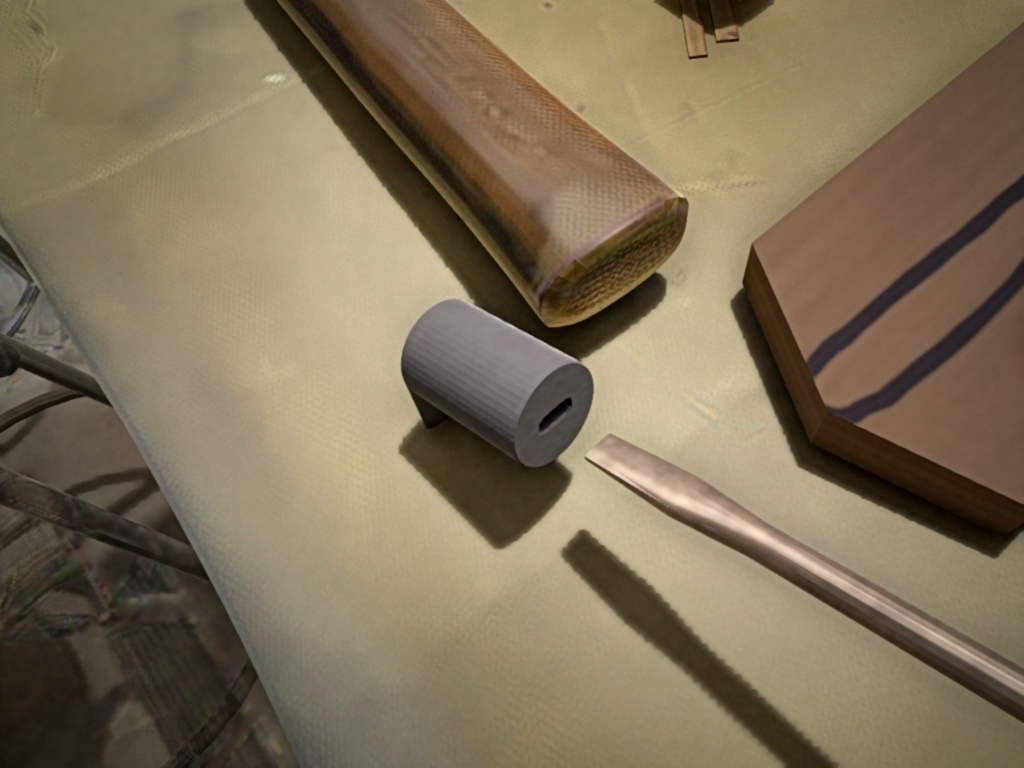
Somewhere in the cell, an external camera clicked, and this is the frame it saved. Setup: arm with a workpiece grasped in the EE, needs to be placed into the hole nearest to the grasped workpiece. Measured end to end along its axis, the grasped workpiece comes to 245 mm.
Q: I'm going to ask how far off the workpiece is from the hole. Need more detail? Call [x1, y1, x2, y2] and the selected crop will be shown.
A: [510, 380, 740, 610]
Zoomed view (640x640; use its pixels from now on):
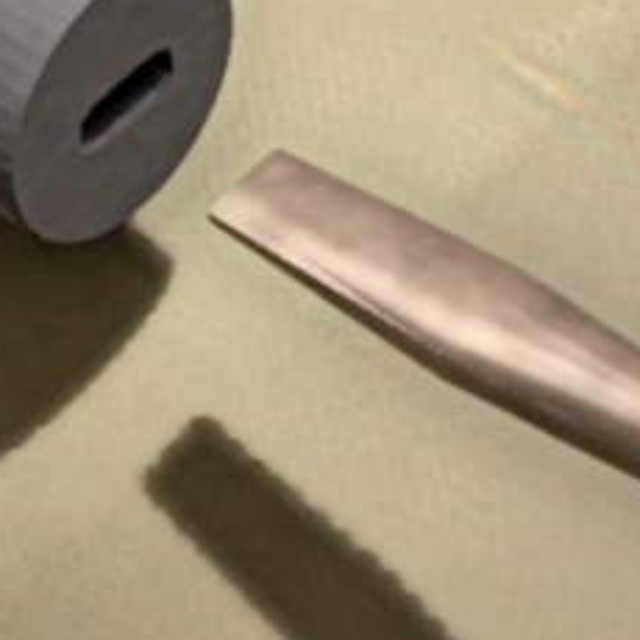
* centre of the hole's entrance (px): x=127, y=99
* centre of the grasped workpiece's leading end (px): x=244, y=184
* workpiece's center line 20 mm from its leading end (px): x=509, y=340
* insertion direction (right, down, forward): [-0.70, -0.41, 0.58]
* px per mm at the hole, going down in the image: 15.6
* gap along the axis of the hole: 9.4 mm
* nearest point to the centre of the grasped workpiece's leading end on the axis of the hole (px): x=238, y=166
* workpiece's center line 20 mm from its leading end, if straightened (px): x=509, y=344
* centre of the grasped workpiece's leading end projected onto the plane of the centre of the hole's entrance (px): x=134, y=118
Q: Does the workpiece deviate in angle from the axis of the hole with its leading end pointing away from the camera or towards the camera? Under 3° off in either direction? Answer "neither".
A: neither
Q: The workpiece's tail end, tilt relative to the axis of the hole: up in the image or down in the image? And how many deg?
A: up, 1°
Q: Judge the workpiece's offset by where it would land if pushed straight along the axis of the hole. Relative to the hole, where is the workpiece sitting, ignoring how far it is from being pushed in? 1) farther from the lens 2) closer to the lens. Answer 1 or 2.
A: 1
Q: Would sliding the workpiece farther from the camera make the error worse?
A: Yes
